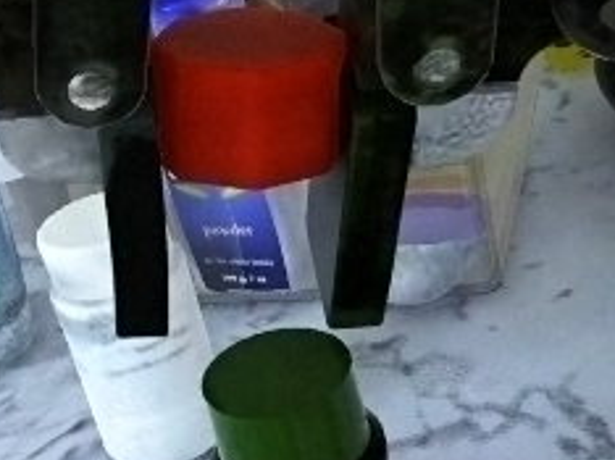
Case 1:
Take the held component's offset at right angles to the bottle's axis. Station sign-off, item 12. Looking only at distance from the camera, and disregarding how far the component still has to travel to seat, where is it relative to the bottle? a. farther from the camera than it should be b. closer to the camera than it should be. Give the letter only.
a

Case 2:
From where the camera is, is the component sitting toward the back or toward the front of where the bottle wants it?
back

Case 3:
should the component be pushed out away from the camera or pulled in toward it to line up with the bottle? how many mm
pulled in toward the camera, 5 mm

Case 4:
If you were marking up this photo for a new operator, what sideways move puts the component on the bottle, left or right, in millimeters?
Left, 4 mm

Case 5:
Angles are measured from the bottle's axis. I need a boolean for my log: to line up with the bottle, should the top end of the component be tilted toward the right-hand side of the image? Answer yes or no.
no

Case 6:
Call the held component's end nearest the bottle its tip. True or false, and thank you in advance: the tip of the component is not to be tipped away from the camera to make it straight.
True

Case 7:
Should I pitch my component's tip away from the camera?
No.
